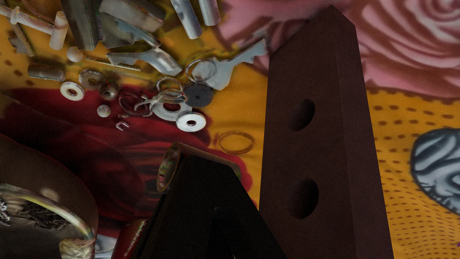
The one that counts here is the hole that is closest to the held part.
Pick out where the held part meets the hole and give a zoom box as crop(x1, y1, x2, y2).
crop(140, 39, 360, 259)
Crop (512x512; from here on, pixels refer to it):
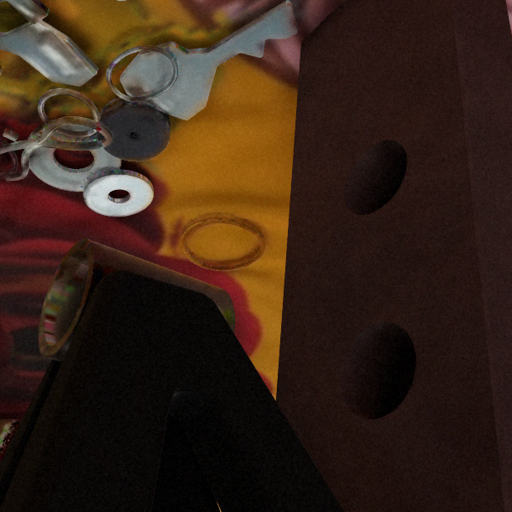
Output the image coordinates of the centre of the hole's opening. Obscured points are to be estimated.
(376, 369)
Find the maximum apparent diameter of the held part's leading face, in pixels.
113 px
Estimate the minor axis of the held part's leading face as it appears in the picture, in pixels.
55 px
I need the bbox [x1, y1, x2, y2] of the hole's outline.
[340, 322, 415, 419]
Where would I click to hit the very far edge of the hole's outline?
(344, 357)
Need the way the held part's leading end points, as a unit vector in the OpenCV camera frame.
[0.82, 0.35, 0.45]
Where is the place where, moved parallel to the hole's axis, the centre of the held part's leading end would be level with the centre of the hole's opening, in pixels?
(379, 410)
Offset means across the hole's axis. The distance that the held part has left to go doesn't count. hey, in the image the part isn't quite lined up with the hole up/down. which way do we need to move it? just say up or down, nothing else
up
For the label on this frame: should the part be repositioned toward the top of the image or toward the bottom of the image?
Top
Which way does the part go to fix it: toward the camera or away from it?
Away from the camera, 3.6 mm.
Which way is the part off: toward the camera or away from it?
Toward the camera, 3.6 mm.
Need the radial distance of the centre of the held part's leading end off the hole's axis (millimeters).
6.7 mm
